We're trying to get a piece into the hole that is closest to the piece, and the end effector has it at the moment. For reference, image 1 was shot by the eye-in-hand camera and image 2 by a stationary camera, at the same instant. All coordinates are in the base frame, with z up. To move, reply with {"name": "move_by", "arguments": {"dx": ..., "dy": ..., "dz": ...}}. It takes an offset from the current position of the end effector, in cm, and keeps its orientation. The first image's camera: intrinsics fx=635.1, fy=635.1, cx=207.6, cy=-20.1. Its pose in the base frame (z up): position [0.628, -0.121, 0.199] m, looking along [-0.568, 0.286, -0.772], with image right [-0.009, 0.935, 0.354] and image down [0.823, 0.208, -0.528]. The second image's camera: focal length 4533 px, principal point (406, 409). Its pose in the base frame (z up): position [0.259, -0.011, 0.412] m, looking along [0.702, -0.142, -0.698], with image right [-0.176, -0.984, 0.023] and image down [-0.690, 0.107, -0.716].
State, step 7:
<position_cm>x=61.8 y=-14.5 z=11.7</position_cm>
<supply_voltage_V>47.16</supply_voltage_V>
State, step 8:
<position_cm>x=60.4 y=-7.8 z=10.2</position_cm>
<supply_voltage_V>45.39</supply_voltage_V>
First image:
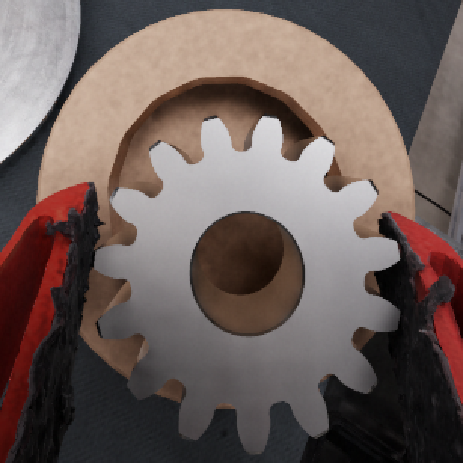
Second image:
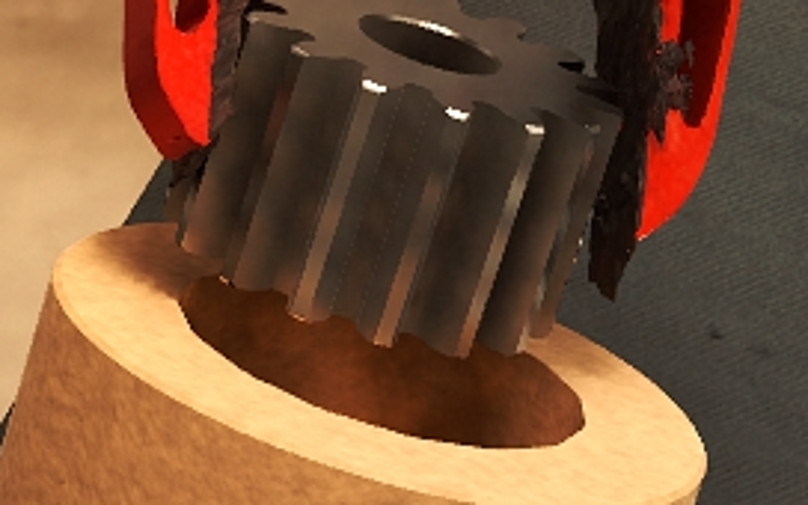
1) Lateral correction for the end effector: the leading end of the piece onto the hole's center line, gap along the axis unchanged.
{"name": "move_by", "arguments": {"dx": -0.8, "dy": -0.3, "dz": 0.2}}

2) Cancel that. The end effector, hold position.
{"name": "move_by", "arguments": {"dx": 0.0, "dy": 0.0, "dz": 0.0}}

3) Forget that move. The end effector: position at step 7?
x=61.8 y=-14.5 z=11.7

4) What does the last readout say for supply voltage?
45.39 V
